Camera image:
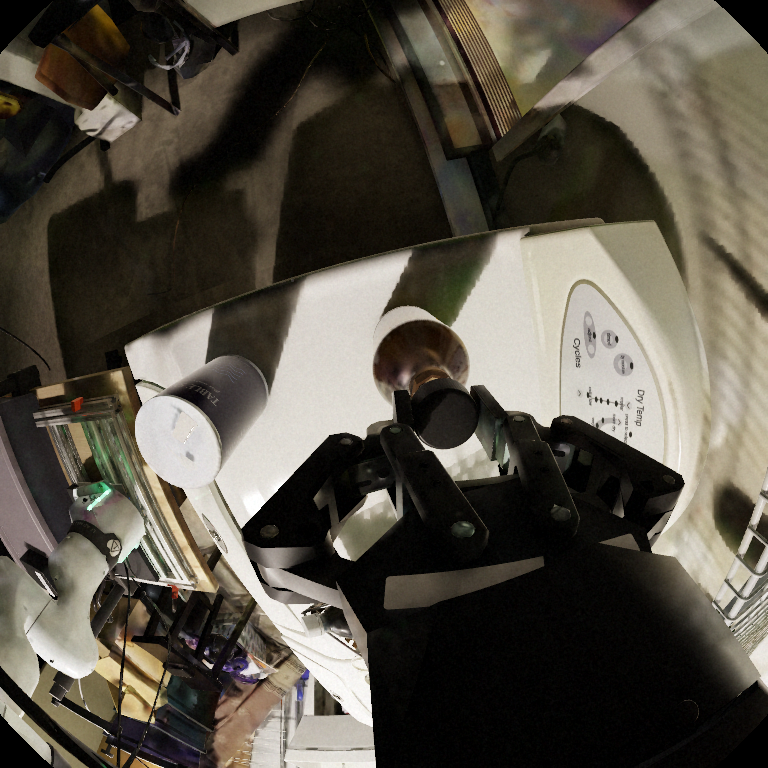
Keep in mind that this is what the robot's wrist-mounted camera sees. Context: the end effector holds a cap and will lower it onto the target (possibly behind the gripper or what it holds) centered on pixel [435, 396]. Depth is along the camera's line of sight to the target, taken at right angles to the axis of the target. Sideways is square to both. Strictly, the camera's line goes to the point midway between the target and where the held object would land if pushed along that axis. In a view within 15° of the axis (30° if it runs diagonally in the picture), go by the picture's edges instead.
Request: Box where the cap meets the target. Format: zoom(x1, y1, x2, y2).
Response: zoom(370, 350, 470, 450)
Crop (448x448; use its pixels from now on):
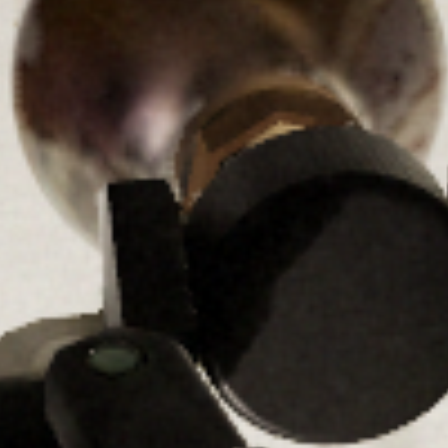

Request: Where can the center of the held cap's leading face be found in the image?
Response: [318, 260]

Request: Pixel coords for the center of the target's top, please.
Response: [294, 209]

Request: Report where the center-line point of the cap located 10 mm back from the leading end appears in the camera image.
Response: [336, 298]

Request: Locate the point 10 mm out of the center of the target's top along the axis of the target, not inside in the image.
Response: [308, 238]

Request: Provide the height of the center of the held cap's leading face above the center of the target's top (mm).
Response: 23

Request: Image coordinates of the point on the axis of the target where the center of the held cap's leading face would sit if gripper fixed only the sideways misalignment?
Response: [327, 279]

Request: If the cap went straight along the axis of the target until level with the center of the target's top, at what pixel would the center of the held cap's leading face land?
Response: [286, 192]

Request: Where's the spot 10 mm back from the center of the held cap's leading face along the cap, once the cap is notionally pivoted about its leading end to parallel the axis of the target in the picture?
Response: [335, 296]

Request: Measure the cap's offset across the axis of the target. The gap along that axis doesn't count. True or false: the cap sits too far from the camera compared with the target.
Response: False

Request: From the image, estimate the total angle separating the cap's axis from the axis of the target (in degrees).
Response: 1
